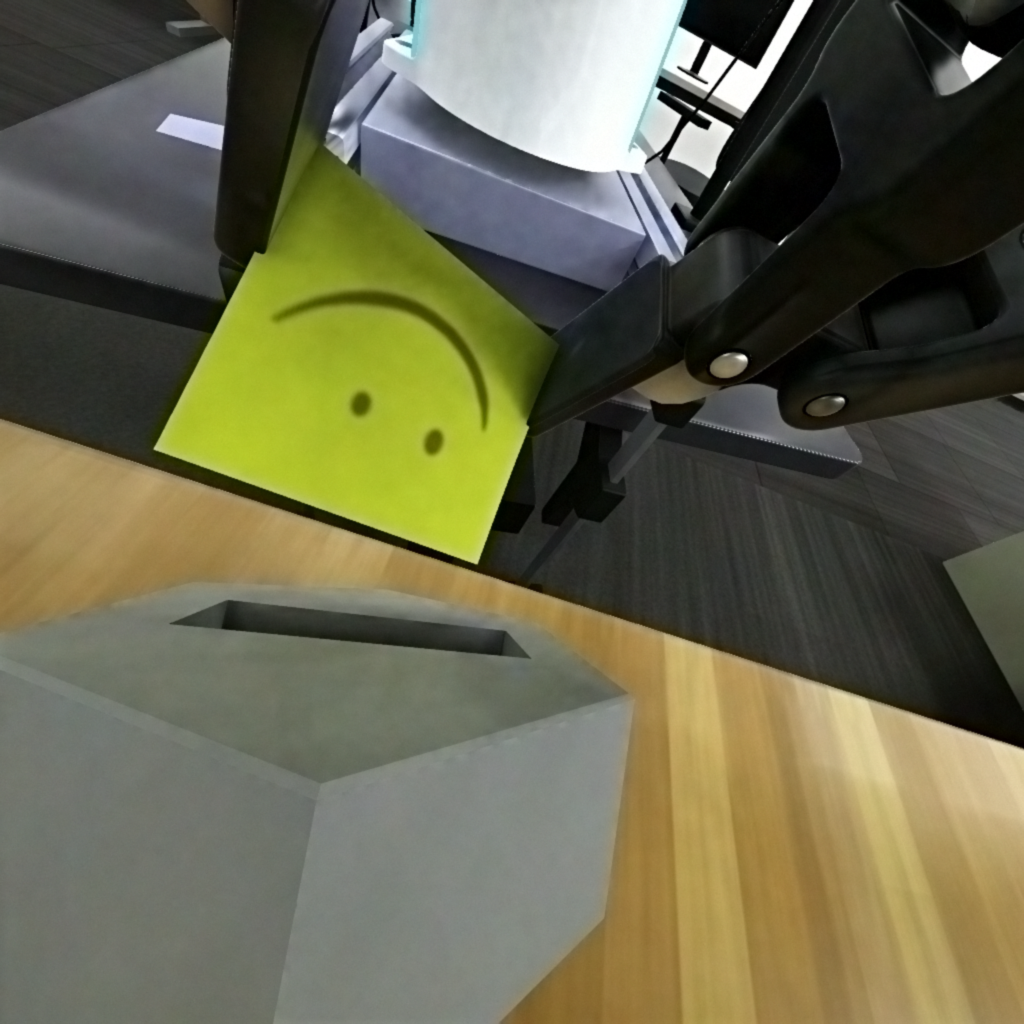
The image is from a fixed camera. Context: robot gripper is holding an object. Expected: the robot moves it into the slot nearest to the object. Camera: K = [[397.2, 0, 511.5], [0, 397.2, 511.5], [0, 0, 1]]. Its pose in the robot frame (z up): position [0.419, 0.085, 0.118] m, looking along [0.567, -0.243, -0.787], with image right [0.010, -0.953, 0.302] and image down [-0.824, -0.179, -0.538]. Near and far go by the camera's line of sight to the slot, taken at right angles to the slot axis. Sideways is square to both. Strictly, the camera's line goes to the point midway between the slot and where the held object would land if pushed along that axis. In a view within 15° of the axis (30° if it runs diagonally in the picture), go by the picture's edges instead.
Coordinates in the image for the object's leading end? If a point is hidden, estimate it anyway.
[340, 515]

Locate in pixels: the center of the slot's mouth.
[374, 628]

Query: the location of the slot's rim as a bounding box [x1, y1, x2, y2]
[168, 599, 531, 658]

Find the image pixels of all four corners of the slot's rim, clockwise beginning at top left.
[168, 624], [227, 599], [505, 630], [531, 658]

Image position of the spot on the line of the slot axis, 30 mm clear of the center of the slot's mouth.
[404, 466]

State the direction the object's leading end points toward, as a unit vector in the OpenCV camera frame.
[-0.33, 0.93, -0.15]

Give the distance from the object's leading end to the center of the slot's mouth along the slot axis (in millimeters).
18.9

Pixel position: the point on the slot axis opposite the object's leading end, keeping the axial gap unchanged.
[393, 524]

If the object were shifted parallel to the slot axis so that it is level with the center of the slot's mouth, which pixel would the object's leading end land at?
[319, 620]

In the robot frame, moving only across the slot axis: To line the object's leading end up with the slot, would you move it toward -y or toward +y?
-y

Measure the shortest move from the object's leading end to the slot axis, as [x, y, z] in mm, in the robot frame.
[-0.7, -9.5, 1.2]

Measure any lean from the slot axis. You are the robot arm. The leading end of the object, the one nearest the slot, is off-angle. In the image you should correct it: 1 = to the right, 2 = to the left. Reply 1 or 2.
1

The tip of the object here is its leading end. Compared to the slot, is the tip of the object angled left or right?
Left.

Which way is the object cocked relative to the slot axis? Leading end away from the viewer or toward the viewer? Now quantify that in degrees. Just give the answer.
1 degree toward

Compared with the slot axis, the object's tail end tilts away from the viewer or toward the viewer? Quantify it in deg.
1 degree away

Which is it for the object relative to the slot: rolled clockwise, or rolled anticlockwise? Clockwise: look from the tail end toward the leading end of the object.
anticlockwise

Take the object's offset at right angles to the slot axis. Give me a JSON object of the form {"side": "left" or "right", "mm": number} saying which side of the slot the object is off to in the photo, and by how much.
{"side": "left", "mm": 9.3}

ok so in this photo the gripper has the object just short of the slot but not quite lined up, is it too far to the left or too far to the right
too far to the left

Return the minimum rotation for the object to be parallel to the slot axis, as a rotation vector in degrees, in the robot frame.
[-6, -2, 9]

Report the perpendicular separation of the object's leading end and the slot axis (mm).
9.6
